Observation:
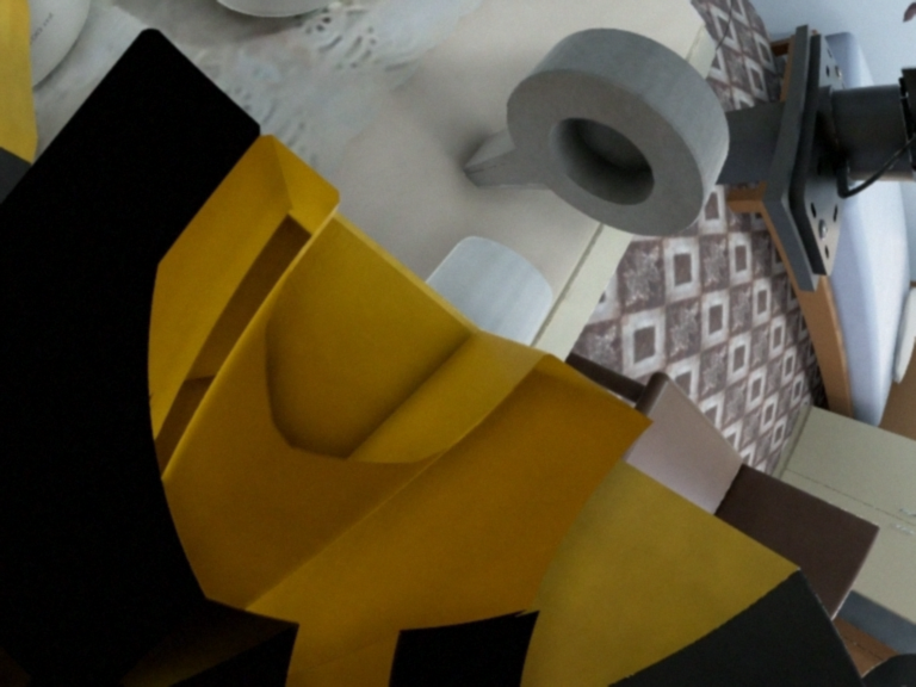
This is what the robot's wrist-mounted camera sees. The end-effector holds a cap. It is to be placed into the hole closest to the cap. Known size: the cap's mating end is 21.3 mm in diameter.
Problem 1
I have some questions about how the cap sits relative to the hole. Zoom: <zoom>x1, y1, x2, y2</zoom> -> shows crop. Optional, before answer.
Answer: <zoom>380, 70, 730, 420</zoom>
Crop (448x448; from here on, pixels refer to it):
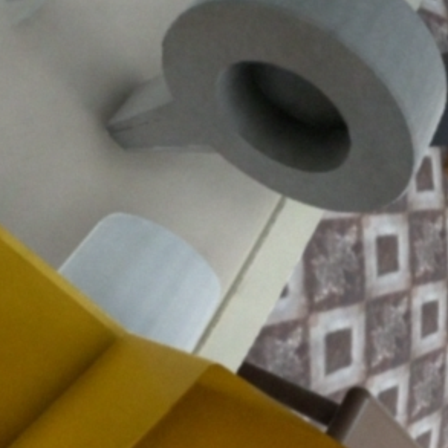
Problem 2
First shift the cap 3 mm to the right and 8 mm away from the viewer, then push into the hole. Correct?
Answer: Not yet. That move goes the wrong way. Swing the cap's rear end 5° away from the viewer, pivoting on its leading end. Shift the cap 3 mm to the right and 8 mm toward the viewer. Then guide it straight in.
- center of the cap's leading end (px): (162, 256)
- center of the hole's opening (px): (280, 120)
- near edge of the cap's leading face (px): (177, 230)
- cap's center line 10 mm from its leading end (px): (124, 311)
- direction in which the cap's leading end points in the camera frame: [0.55, -0.82, 0.16]
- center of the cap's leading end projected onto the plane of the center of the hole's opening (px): (248, 132)
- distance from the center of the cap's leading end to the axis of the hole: 9 mm
